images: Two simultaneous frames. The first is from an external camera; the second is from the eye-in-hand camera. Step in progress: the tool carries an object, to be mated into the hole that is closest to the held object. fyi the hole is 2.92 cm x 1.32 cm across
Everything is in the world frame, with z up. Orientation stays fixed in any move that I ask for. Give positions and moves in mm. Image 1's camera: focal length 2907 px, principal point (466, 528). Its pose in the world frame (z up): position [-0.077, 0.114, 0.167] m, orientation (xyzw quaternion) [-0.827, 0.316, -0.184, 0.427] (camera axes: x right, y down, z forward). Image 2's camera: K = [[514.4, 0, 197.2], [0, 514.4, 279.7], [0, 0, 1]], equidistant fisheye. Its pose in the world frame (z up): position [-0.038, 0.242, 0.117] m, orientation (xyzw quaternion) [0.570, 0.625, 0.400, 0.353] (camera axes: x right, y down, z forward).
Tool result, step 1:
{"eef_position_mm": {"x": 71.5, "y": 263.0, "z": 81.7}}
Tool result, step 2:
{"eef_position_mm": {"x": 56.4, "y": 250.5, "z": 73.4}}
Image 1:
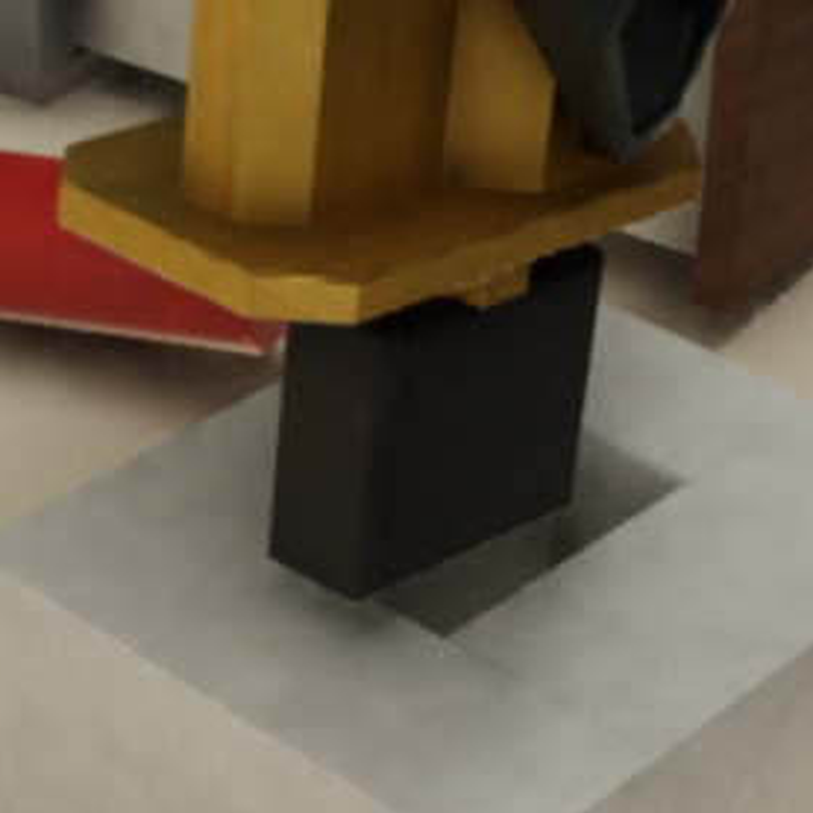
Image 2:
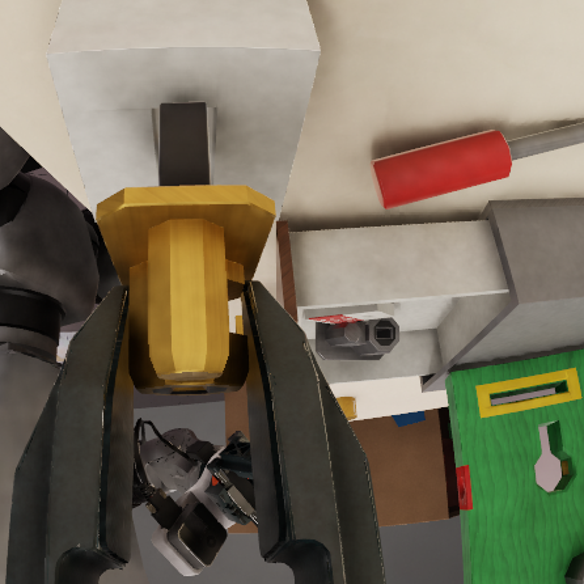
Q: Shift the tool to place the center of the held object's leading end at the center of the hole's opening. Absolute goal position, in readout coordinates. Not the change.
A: {"x": 66.6, "y": 251.7, "z": 69.9}
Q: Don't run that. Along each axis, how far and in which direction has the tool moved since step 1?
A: {"x": -15.1, "y": -12.5, "z": -8.3}
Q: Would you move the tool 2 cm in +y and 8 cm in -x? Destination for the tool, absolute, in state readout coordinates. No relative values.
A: {"x": -23.6, "y": 270.5, "z": 73.4}
